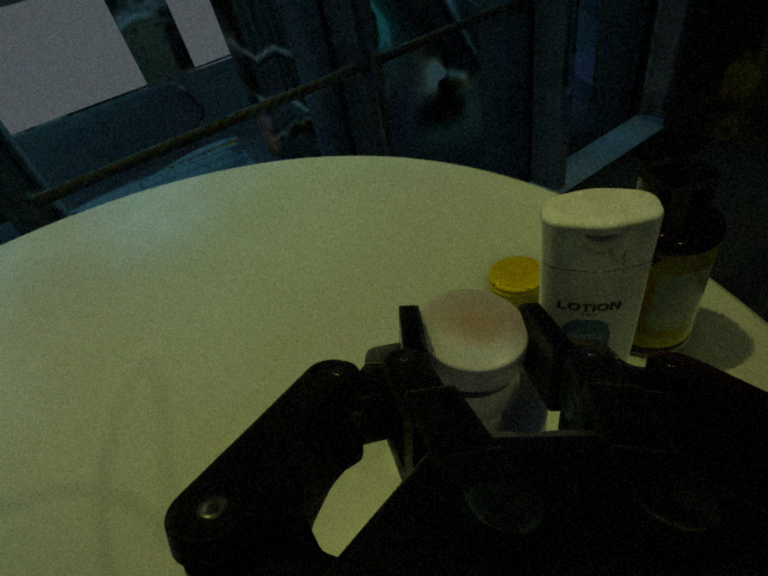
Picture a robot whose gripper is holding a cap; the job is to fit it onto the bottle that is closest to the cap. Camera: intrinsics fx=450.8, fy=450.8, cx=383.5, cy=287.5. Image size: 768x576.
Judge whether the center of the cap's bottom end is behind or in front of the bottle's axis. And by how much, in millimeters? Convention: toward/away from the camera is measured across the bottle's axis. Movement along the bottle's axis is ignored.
0 mm
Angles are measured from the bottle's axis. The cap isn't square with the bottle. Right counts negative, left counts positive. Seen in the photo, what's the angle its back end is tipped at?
-9°
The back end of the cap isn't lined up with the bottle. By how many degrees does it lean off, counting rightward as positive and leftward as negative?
+9°
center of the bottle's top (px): (471, 359)
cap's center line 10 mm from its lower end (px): (471, 329)
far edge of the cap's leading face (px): (464, 309)
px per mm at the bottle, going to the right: 2.7
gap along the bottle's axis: 7 mm
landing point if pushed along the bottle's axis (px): (470, 359)
